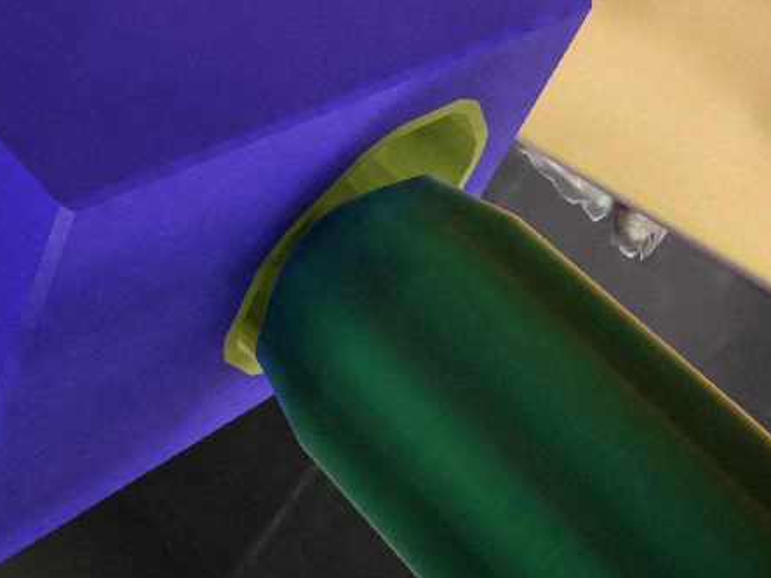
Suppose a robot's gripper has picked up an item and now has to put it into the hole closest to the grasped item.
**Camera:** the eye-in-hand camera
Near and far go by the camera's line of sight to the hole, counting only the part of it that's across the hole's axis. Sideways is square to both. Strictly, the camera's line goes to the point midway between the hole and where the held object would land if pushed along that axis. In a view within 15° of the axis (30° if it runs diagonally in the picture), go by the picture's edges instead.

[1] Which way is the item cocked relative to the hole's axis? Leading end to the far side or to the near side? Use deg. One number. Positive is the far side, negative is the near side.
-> -1

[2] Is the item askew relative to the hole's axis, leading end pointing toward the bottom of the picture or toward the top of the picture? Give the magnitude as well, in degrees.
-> 0 degrees

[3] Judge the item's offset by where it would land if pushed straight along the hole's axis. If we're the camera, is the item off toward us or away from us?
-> toward us

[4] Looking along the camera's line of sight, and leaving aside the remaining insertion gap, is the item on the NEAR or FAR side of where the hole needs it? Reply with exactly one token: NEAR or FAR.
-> NEAR

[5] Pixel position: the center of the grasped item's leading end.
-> (323, 243)

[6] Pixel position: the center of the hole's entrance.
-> (362, 240)

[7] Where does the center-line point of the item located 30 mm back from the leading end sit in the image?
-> (626, 542)

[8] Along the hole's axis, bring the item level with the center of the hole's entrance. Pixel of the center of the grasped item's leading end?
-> (309, 230)

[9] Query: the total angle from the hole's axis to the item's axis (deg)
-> 1 degree
